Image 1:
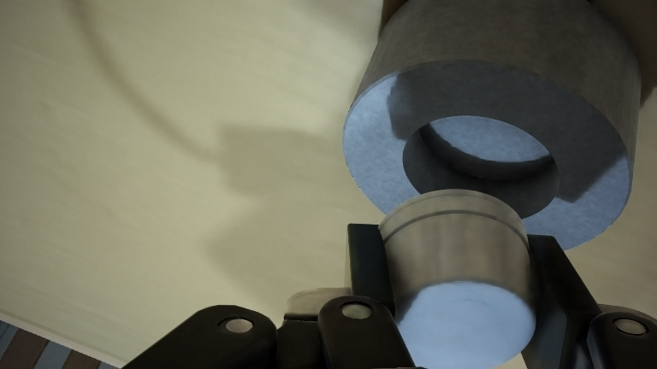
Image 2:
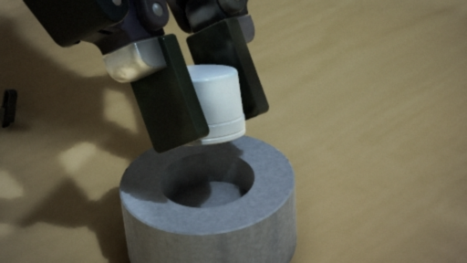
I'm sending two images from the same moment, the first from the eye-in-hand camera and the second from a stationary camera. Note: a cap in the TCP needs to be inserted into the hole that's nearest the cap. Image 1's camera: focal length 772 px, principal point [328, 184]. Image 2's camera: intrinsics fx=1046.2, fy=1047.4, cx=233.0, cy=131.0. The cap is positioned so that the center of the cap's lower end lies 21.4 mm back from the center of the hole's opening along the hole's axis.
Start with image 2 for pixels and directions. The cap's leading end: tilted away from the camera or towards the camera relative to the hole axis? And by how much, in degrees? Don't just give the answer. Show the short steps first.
If it were straight, the cap would be seen about 57° from end-on
It's seen about 76° from end-on
Its tail end leans 76 - 57 = 19° away from the camera, so its leading end points towards the camera
=> Towards, 19 degrees
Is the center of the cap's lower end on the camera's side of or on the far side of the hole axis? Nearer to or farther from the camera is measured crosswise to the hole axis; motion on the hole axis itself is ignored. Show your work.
Image 2: leading end at [200, 134], hole at [206, 179]
Image 1: leading end at [448, 245], hole at [478, 172]
Let g be the gap along the axis, d the offset away from image 2's camera, and s the offset to the right in image 2
s ≈ -0.9 mm
In image 2 it looks 16.3 mm out along the axis: 0.82 g + 0.57 d = 16.3
In image 1 it looks 16.6 mm out along the axis: 0.76 g - 0.41 d + 0.51 s = 16.6
Solving: g = 21.3 mm, d = -2.1 mm
=> Camera's side
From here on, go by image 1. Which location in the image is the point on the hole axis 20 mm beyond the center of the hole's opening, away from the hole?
[460, 240]
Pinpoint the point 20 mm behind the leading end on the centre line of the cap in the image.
[457, 318]
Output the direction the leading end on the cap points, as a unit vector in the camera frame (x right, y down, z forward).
[0.03, -0.66, 0.75]
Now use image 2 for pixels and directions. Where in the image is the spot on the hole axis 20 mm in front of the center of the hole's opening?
[202, 134]
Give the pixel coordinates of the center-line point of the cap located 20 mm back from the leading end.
[197, 80]
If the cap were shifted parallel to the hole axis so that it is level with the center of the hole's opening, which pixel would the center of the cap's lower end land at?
[204, 182]
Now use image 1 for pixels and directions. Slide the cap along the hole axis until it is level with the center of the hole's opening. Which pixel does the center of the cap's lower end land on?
[468, 172]
